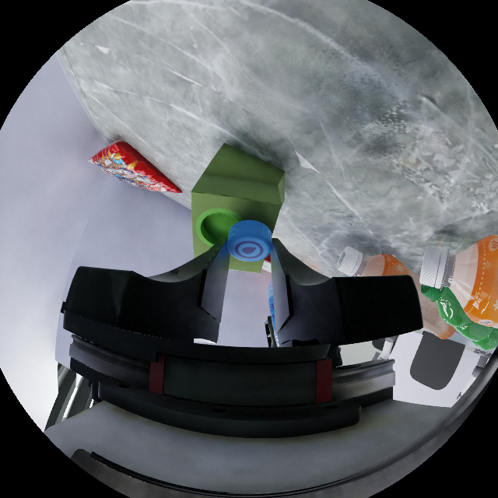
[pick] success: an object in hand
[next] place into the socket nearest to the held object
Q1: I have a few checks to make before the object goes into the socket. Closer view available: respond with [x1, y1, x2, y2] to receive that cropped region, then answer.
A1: [180, 160, 340, 320]
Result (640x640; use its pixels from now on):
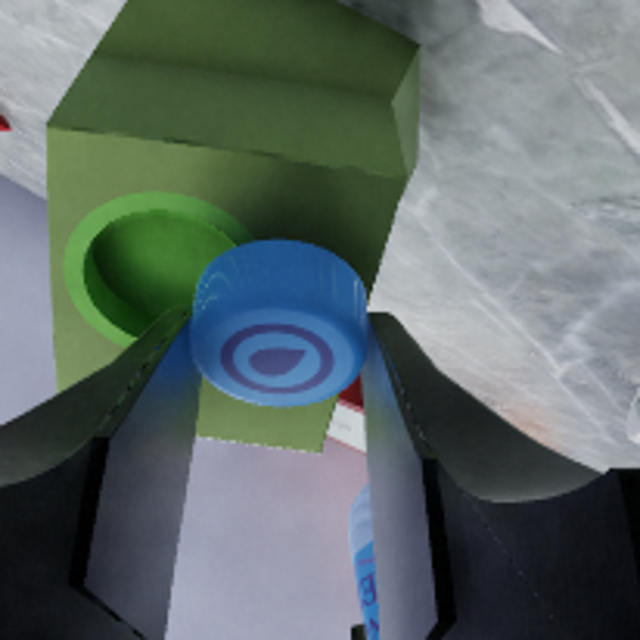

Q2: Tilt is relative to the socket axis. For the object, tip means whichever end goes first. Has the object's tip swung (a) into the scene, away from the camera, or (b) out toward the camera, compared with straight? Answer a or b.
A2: b

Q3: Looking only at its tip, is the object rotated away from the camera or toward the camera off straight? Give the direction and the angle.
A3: Toward the camera, 8°

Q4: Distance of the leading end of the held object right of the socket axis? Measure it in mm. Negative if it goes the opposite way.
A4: 23.0

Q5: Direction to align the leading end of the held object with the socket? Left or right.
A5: left
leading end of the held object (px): (280, 303)
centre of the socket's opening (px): (165, 282)
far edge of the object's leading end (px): (268, 355)
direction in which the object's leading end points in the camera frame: [0.05, -0.78, 0.62]
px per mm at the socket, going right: 5.0
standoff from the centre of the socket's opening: 5.1 mm
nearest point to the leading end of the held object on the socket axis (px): (161, 298)
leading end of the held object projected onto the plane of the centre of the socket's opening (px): (281, 286)
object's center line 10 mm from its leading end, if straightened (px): (279, 338)
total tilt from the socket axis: 8 deg
